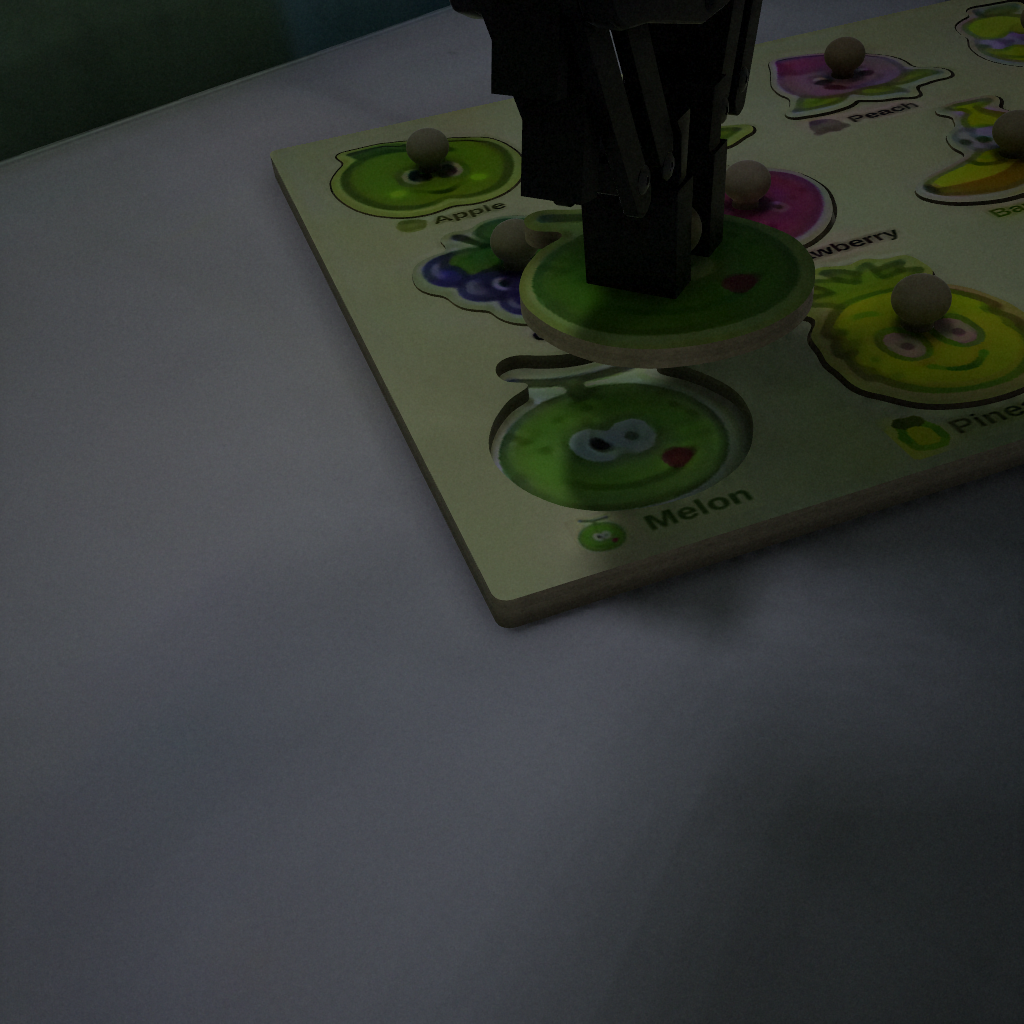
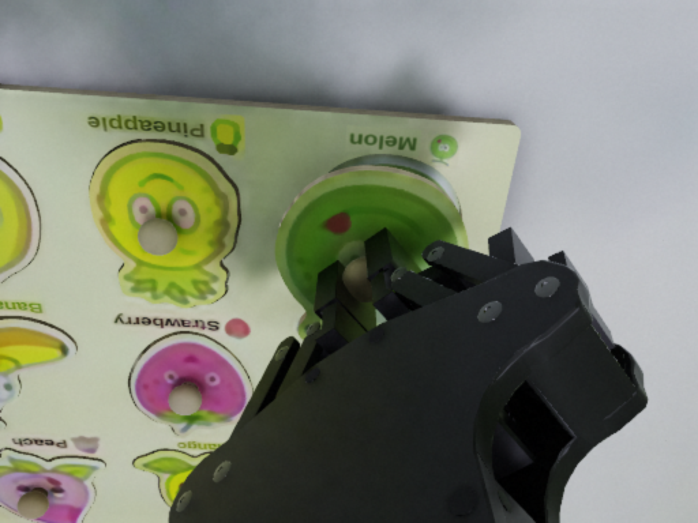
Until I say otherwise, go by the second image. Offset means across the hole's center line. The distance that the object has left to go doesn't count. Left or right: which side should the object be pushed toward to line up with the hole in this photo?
right
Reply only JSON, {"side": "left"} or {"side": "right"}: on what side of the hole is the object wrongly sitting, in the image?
{"side": "left"}
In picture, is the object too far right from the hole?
No
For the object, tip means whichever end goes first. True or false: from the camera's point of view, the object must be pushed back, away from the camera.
True
